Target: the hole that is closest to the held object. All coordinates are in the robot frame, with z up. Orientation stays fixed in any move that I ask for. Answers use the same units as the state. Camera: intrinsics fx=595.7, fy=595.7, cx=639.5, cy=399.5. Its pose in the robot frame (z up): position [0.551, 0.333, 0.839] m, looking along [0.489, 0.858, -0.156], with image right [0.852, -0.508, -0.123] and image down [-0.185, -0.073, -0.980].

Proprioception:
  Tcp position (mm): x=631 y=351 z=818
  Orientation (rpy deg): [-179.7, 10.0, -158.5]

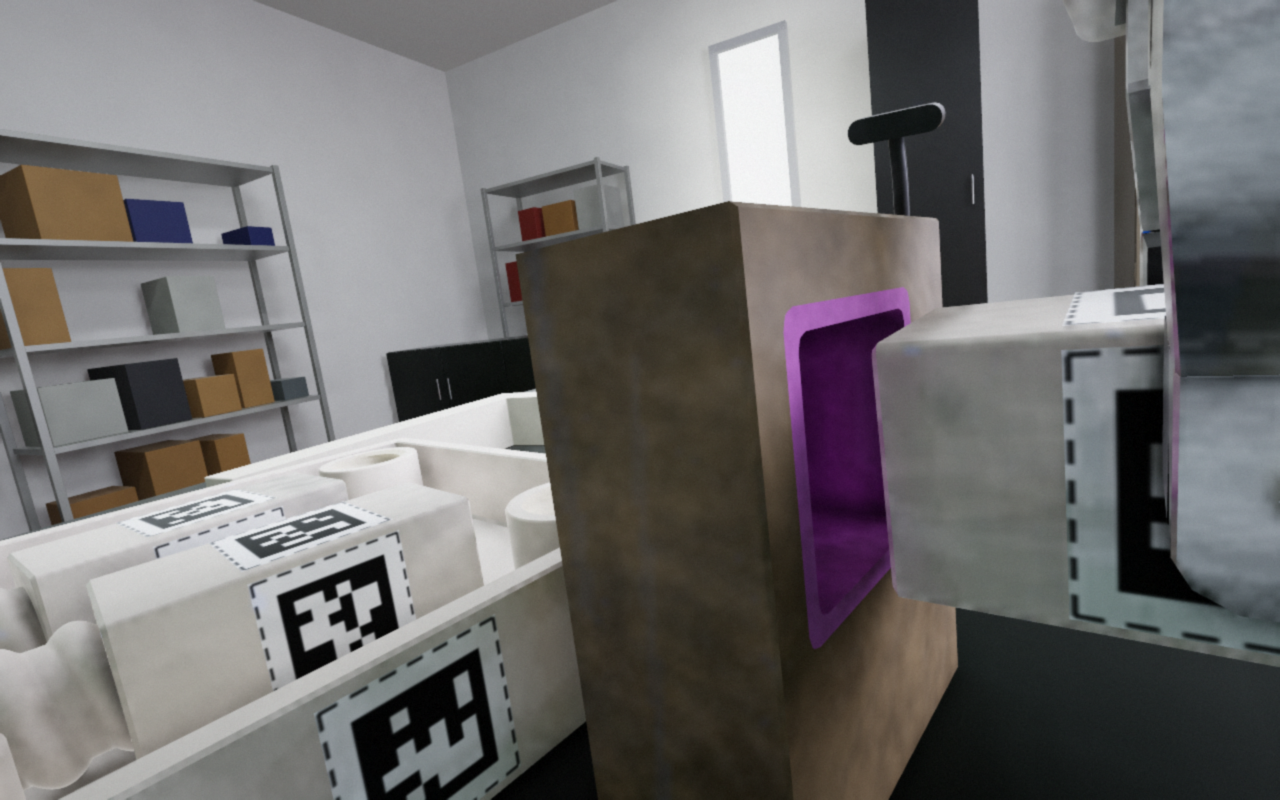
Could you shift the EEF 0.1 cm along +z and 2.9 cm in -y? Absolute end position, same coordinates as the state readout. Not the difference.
x=631 y=322 z=819

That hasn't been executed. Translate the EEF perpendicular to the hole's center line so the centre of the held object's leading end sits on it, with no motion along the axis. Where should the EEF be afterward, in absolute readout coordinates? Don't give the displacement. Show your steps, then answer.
Now at x=631 y=351 z=818
Move by x=-5 y=-1 z=0
x: 631 - 5 = 626
y: 351 - 1 = 350
z: 818 + 0 = 818
Answer: x=626 y=350 z=818

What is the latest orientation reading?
[-179.7, 10.0, -158.5]
